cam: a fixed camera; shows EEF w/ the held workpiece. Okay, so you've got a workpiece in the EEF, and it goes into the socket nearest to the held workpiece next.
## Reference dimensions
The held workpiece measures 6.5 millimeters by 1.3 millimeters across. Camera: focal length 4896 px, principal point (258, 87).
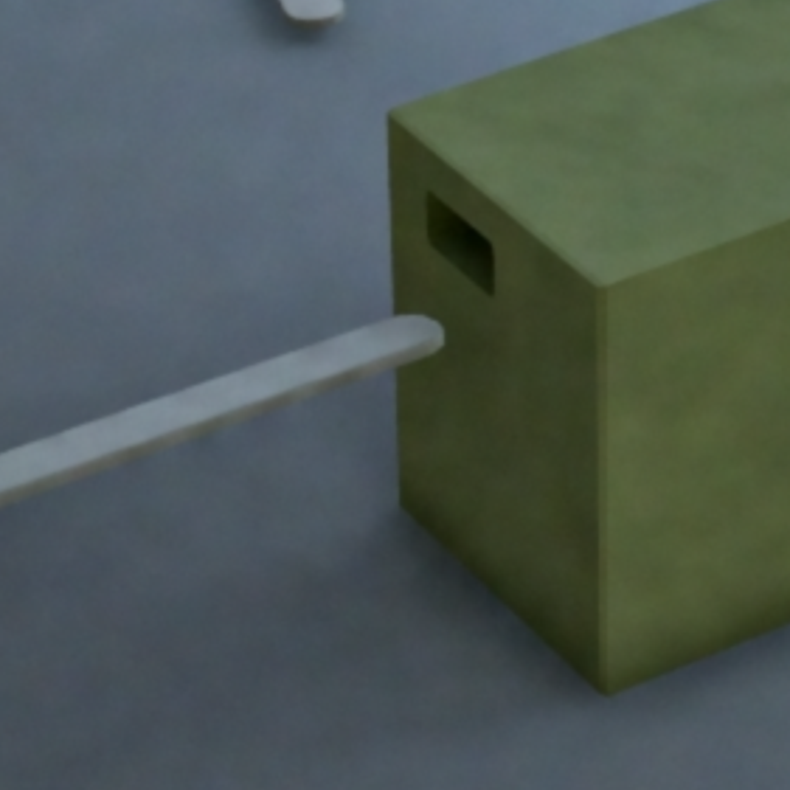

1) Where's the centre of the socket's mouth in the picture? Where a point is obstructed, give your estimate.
(459, 243)

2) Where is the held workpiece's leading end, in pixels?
(436, 326)

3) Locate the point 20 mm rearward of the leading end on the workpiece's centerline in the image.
(224, 401)

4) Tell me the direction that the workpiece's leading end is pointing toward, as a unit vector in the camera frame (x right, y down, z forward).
[0.87, -0.28, 0.41]

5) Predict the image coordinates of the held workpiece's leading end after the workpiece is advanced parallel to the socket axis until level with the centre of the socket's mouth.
(510, 300)

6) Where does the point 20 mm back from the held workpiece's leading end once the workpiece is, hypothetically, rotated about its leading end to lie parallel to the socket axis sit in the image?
(225, 402)

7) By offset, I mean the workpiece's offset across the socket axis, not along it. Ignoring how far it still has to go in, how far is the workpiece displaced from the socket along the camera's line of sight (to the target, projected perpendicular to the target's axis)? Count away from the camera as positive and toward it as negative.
-5.3 mm

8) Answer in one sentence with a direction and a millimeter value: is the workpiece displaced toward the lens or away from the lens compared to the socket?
It is displaced 5.3 mm toward the lens.

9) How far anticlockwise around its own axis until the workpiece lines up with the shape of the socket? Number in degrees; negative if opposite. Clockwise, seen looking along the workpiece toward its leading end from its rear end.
-9

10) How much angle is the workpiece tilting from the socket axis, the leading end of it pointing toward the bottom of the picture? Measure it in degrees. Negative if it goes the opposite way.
0

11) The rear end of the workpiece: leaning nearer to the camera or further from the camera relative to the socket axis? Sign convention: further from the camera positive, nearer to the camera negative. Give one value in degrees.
0
